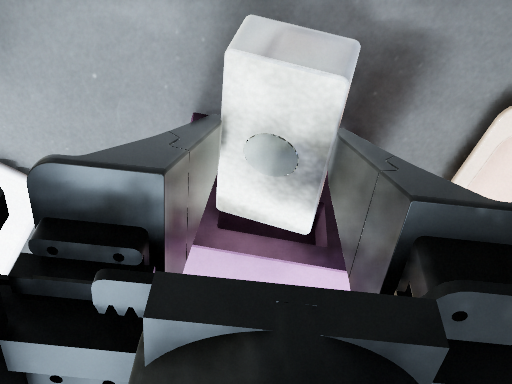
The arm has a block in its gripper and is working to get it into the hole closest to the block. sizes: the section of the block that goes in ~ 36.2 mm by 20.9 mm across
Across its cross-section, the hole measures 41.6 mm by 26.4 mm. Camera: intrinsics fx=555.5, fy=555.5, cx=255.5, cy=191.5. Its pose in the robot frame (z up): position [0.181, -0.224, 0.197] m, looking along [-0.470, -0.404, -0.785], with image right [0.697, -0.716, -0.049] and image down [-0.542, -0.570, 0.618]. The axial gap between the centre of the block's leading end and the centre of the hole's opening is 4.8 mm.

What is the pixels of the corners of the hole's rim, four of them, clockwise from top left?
(223,184), (324,202), (327,247), (216,228)
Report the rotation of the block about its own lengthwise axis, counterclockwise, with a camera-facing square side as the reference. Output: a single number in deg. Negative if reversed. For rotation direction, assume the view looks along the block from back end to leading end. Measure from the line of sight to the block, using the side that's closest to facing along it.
-8
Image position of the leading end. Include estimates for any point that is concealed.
(268,203)
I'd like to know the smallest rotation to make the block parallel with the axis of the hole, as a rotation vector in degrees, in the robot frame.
[-5, 8, -5]
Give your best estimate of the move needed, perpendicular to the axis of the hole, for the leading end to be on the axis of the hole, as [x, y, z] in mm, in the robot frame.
[1.6, -2.4, 0.3]
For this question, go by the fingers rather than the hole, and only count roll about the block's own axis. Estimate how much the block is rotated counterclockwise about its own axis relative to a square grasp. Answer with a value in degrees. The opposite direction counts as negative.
-13
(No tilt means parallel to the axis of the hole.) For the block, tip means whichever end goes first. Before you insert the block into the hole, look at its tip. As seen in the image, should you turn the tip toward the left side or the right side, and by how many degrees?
The left side, 3 degrees
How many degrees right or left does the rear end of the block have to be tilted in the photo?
3° right.
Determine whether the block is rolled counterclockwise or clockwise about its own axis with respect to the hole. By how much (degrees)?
clockwise, 12°
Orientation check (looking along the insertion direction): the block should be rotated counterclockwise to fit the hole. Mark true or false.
True
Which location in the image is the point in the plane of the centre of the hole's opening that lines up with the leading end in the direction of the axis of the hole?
(266,212)
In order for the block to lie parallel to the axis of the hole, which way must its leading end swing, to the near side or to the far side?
near side
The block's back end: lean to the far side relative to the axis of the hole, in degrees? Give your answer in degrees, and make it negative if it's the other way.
-10
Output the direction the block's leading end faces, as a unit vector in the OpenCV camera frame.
[-0.09, 0.66, 0.74]
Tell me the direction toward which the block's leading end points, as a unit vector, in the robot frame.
[-0.77, -0.61, -0.17]
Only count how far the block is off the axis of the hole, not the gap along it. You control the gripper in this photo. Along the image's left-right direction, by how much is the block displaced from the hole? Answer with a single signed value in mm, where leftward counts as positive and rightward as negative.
+2.9 mm
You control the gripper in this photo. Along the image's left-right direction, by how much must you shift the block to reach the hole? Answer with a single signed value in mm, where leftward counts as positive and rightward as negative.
-2.9 mm
